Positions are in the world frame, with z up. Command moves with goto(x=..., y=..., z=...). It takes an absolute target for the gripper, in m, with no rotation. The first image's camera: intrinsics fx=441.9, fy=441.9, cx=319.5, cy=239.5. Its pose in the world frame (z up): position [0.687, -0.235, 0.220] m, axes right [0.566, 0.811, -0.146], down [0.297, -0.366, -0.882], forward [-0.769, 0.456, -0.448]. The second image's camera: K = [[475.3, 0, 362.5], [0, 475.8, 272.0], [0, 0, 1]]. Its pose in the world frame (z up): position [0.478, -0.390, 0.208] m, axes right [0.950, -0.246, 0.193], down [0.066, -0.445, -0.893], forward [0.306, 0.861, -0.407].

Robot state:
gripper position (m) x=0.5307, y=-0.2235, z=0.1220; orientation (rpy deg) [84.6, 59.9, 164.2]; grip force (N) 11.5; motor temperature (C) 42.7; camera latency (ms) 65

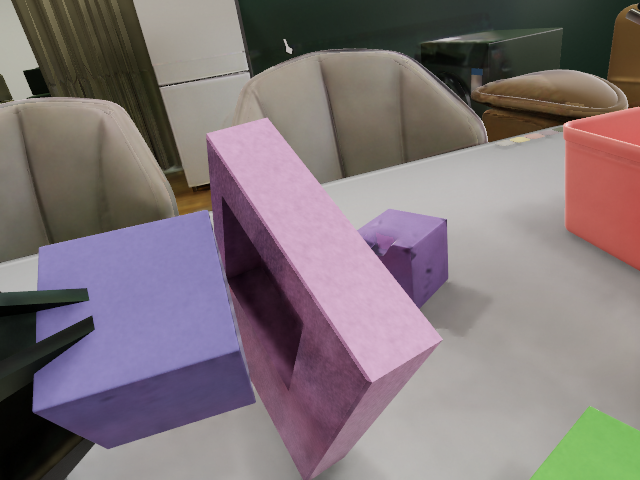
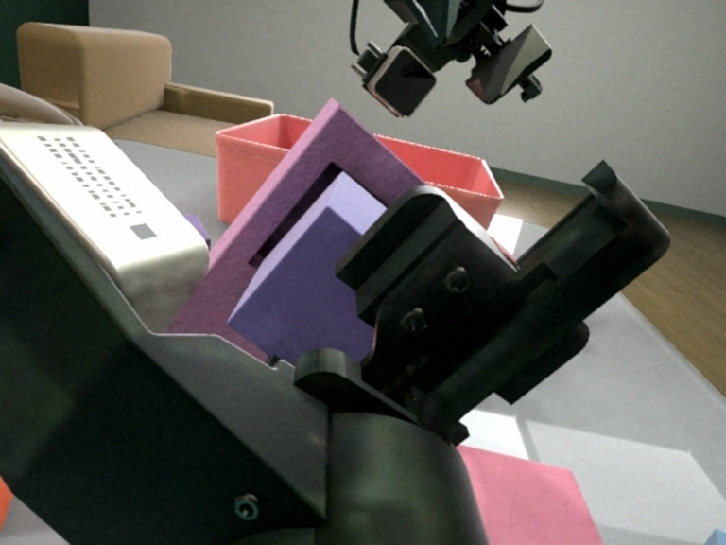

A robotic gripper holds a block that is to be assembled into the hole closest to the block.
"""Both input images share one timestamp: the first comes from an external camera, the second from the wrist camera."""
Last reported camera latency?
65 ms

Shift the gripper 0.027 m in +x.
goto(x=0.5577, y=-0.2235, z=0.1220)

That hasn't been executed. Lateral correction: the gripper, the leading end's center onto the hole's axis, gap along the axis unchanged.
goto(x=0.5281, y=-0.2234, z=0.1209)
